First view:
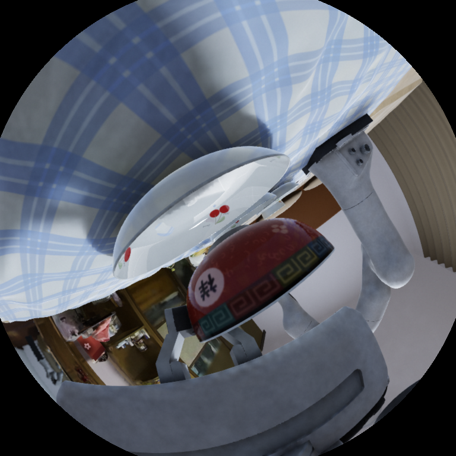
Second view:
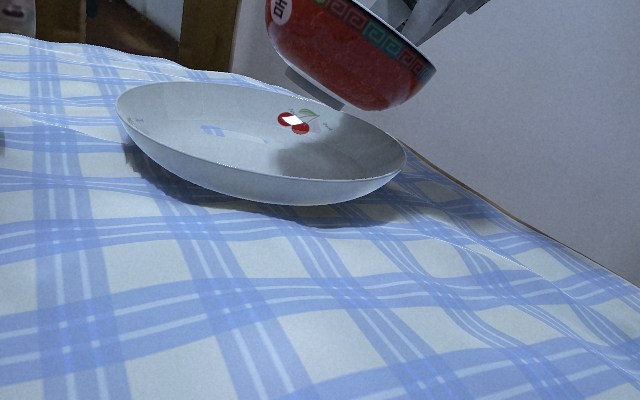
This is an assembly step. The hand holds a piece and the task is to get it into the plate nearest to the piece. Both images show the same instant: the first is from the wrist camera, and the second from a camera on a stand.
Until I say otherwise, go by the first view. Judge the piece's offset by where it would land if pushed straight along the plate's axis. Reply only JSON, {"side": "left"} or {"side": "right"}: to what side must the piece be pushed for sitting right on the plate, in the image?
{"side": "left"}
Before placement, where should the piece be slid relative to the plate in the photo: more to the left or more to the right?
It should be slid more to the left.
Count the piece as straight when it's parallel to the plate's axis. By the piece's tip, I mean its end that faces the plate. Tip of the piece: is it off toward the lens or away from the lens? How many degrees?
Away from the lens, 22.1°
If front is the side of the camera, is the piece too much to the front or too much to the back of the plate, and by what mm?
Too much to the front, 23 mm.
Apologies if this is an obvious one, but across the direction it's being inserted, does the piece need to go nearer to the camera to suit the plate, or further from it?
further
